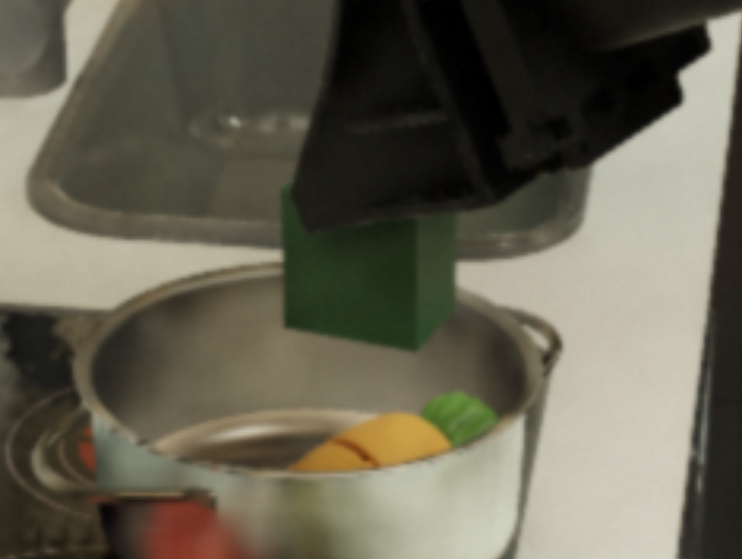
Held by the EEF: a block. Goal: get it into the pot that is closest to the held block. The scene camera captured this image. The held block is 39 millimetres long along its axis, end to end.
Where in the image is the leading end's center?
[370, 318]
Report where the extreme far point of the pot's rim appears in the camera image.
[310, 264]
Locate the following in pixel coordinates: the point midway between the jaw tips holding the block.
[327, 192]
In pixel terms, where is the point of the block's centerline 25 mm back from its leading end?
[369, 230]
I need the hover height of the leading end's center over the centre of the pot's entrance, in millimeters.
16 mm
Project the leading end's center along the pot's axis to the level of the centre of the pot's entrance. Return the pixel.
[369, 375]
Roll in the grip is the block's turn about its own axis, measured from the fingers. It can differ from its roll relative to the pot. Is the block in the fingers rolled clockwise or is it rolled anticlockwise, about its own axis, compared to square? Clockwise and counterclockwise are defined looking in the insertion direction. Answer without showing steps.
anticlockwise
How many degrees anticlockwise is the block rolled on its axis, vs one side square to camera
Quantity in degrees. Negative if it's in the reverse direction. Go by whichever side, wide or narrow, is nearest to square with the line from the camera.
-23.2
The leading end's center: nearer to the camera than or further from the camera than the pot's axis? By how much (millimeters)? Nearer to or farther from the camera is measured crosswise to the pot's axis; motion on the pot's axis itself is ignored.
nearer, 7 mm
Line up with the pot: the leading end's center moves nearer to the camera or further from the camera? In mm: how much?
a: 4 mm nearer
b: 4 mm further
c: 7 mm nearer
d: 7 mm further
d
